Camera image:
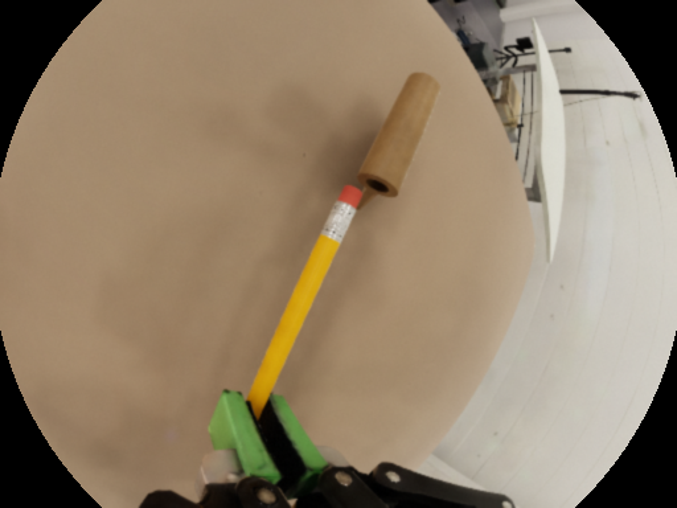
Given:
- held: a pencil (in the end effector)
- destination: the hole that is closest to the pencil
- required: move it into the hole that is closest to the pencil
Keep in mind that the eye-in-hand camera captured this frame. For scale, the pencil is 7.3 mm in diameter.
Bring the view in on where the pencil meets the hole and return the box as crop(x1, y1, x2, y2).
crop(270, 140, 440, 310)
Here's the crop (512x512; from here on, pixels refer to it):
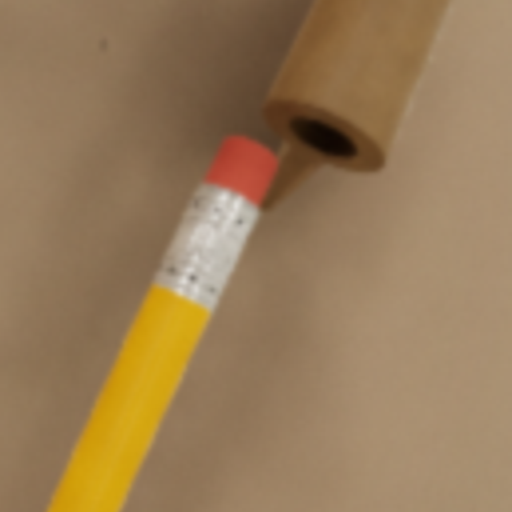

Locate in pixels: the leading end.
[252, 149]

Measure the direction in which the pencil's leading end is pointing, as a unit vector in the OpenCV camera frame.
[0.42, -0.90, 0.06]

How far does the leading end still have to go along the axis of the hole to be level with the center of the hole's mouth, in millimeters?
6 mm

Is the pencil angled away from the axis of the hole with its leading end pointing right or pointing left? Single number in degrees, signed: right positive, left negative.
0

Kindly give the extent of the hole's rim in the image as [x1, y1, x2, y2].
[288, 117, 357, 158]

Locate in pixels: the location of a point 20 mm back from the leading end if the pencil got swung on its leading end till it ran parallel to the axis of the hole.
[173, 312]

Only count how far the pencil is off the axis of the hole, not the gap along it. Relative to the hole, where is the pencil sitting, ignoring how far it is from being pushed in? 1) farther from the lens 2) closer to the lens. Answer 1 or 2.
2

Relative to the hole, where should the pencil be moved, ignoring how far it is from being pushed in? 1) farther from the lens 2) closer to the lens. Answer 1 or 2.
1

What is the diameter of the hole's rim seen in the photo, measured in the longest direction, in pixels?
76 px

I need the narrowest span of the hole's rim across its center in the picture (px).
27 px

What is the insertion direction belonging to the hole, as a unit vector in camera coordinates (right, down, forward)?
[0.43, -0.90, 0.05]

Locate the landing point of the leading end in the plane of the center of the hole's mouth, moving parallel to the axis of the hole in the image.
[275, 102]

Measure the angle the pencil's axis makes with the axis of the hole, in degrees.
1°
